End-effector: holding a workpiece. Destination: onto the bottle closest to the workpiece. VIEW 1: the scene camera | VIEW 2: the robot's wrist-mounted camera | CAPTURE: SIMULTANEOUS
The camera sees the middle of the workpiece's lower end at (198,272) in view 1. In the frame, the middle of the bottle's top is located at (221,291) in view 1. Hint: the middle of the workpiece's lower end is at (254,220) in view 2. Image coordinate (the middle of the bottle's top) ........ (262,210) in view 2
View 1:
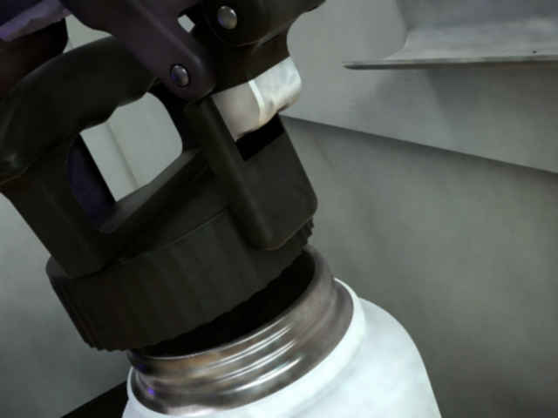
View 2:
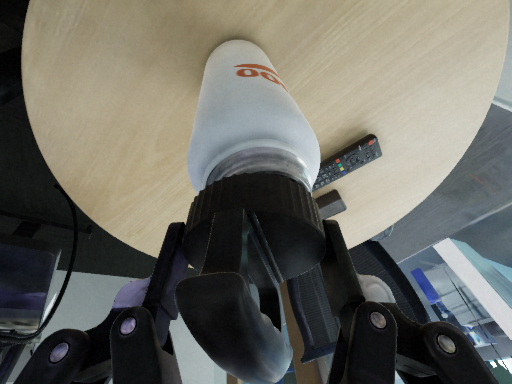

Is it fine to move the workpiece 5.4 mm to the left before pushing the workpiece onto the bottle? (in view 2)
Not yet. That move goes the wrong way. Tilt the workpiece's back end 6 degrees to the right, pivoting on its leading end. Shift the workpiece 5.4 mm to the right. Then push it straight on.
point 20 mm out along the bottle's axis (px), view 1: (193,227)
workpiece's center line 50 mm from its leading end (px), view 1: (108,107)
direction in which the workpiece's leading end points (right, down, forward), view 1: [0.42, 0.86, 0.31]
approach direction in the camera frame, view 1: [0.33, 0.87, 0.36]
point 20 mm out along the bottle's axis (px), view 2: (267,240)
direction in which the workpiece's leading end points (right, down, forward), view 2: [-0.02, -0.71, 0.70]
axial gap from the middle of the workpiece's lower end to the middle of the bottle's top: 6.0 mm
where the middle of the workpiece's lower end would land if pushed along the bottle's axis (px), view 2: (253,211)
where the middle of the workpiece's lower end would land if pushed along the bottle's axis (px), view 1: (206,291)

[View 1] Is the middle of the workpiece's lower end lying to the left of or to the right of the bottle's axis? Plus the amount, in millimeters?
left, 3.7 mm

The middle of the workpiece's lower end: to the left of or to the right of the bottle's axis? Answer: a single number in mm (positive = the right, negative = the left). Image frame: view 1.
-3.7
